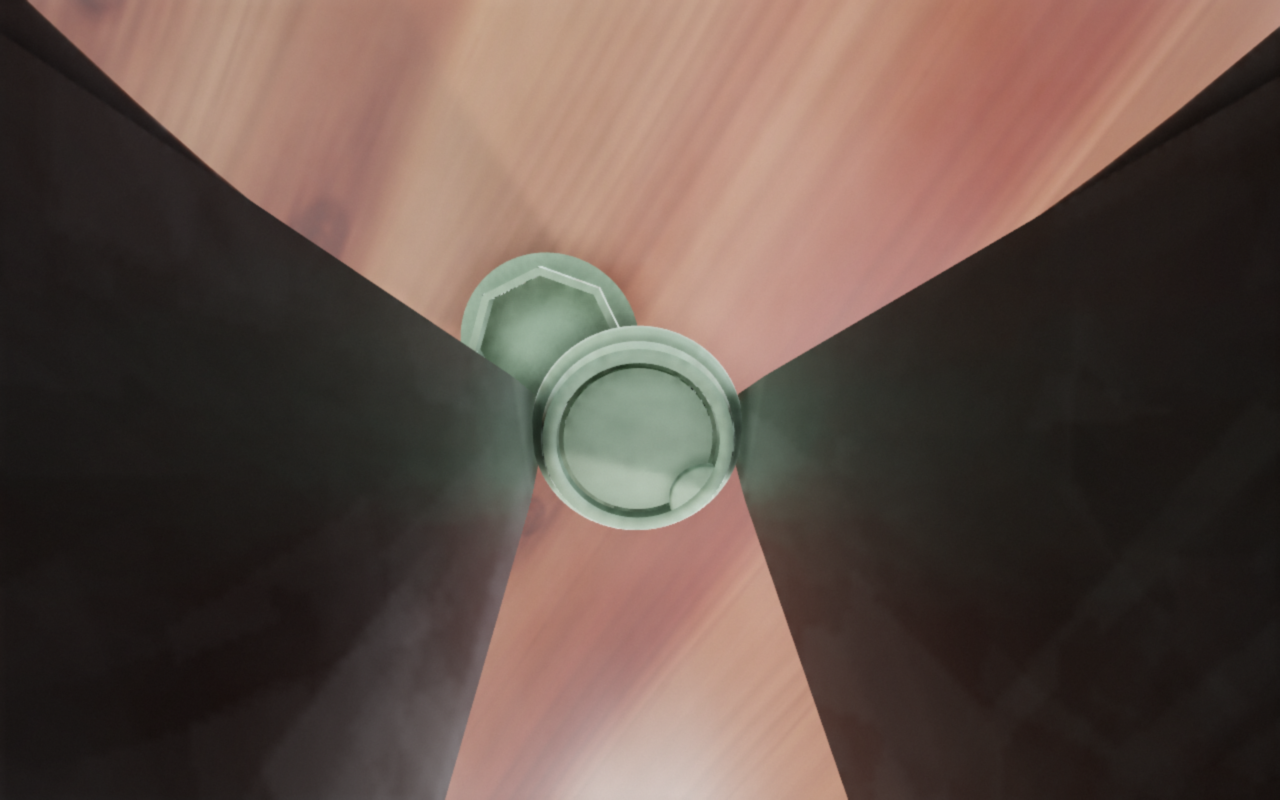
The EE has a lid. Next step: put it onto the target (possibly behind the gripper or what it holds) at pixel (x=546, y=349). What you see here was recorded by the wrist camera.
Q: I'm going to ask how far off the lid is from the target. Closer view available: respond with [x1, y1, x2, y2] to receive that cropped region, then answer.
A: [310, 120, 860, 670]
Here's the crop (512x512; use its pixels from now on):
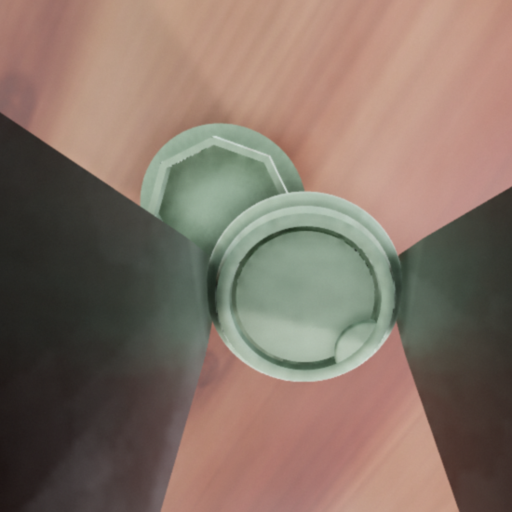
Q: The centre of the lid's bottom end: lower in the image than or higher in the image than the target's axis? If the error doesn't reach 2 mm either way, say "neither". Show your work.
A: Leading end at [304, 288], target at [220, 213]
Gap along the axis ≈ 13.9 mm
Pushed straight on, it lands at [304, 266]
Its miss has a component of 53.3 px toward the bottom of the picture
Scale that way ≈ 4.64 px/mm
Offset = 53.3 / 4.64 = 11.5 mm
Final answer: lower
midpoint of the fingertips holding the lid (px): [300, 277]
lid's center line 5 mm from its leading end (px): [305, 297]
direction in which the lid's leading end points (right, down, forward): [-0.03, -0.26, 0.97]
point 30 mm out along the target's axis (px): [187, 251]
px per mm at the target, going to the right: 4.9
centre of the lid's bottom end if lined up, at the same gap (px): [207, 227]
